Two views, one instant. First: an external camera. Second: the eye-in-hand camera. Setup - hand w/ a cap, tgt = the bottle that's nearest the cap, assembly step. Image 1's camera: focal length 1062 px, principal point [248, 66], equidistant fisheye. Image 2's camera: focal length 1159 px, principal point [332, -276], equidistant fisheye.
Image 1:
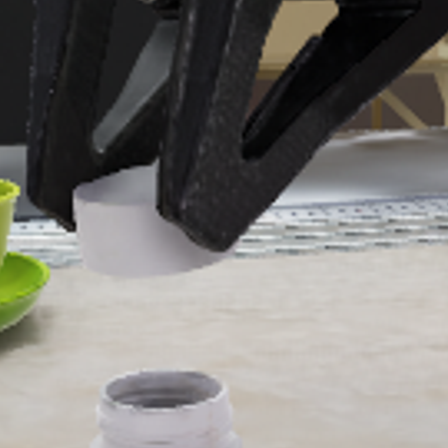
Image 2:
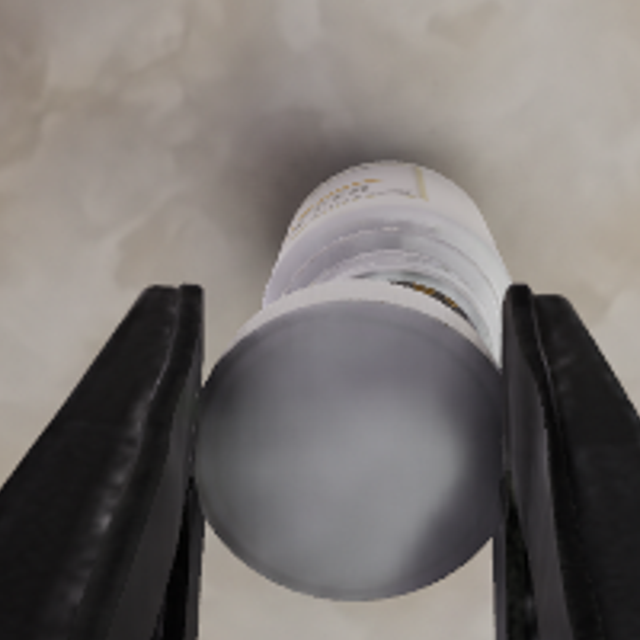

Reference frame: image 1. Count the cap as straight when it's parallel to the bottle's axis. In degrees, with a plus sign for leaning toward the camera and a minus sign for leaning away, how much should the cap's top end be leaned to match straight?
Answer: -5°
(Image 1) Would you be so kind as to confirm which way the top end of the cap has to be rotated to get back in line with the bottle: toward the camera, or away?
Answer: Away
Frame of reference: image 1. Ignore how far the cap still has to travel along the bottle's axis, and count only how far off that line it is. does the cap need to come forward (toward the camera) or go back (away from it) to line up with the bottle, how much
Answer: back, 5 mm
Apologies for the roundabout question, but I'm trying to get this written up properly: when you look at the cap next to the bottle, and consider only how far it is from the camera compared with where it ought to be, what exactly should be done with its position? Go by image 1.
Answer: Move it farther from the camera
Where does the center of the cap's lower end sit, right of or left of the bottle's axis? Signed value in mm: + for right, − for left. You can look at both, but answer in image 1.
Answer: 0
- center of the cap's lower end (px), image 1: [160, 251]
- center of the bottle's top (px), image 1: [163, 387]
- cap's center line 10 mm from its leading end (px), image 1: [154, 197]
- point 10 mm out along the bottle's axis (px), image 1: [161, 337]
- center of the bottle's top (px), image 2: [390, 366]
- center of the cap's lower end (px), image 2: [356, 422]
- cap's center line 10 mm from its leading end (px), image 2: [355, 449]
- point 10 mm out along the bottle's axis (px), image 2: [391, 394]
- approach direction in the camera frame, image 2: [0.04, 0.22, 0.97]
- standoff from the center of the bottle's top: 27 mm
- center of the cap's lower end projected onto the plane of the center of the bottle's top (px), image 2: [361, 339]
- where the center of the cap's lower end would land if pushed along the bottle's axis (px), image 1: [166, 396]
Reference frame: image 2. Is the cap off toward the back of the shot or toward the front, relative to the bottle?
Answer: Toward the front
